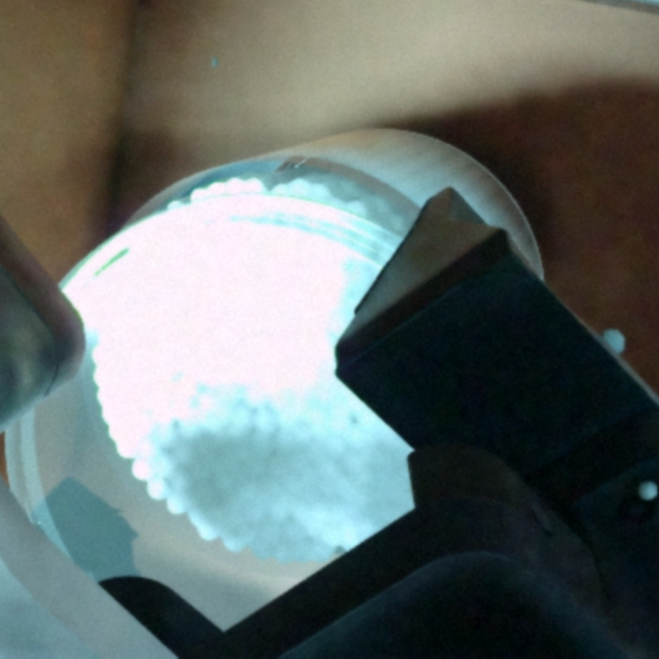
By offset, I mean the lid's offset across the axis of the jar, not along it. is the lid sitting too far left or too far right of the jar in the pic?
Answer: too far right
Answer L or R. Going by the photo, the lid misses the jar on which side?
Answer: R
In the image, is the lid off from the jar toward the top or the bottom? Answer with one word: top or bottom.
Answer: bottom
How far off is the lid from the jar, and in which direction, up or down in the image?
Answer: 3.5 mm down
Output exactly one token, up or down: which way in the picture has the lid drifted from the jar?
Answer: down
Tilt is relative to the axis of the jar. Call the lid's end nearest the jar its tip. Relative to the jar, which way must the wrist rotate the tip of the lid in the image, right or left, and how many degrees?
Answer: Right, 3 degrees
